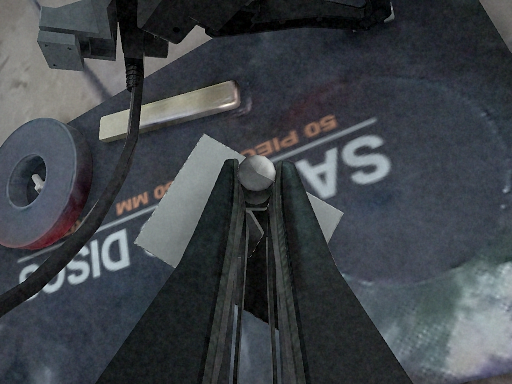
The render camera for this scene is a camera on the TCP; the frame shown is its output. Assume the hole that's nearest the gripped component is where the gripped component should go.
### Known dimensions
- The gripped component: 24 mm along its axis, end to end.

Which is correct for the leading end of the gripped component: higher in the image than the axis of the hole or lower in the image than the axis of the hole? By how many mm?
higher, 11 mm
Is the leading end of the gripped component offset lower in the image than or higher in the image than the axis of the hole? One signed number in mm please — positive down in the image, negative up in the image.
-11
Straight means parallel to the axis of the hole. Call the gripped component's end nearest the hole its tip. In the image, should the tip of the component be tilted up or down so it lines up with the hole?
up
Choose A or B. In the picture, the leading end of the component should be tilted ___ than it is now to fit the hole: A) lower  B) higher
B
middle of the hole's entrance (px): [234, 231]
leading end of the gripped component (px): [255, 193]
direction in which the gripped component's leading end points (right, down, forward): [-0.02, 0.20, 0.98]
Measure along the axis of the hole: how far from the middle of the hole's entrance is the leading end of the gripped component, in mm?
Can't tell exactly from nearly end-on: about 0 to 12 mm. A side view would help.
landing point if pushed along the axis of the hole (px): [255, 194]
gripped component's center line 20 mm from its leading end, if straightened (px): [256, 179]
